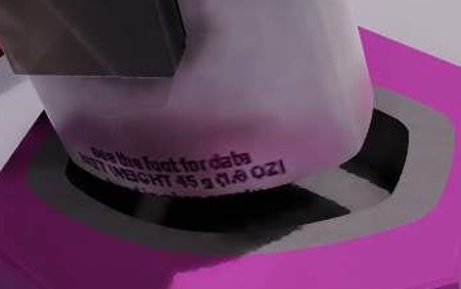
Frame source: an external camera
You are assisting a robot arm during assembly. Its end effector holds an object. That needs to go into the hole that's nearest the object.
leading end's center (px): [215, 123]
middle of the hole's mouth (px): [232, 150]
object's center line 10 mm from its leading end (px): [196, 73]
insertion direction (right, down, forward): [0.19, 0.77, 0.61]
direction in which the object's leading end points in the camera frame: [0.31, 0.68, 0.66]
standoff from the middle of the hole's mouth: 6.6 mm
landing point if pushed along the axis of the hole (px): [223, 157]
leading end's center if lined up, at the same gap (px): [225, 116]
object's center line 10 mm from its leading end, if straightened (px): [204, 67]

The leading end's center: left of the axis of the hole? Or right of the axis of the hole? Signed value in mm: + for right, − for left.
-1.6

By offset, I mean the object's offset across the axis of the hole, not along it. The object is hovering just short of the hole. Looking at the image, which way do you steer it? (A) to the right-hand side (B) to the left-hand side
A

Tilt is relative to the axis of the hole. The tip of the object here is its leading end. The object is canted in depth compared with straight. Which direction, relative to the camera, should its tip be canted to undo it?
Toward the camera

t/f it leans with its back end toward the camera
true

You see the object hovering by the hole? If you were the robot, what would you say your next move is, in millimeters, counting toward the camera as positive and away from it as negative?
-1.2 mm

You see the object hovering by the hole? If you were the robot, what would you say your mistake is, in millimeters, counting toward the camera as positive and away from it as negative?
+1.2 mm
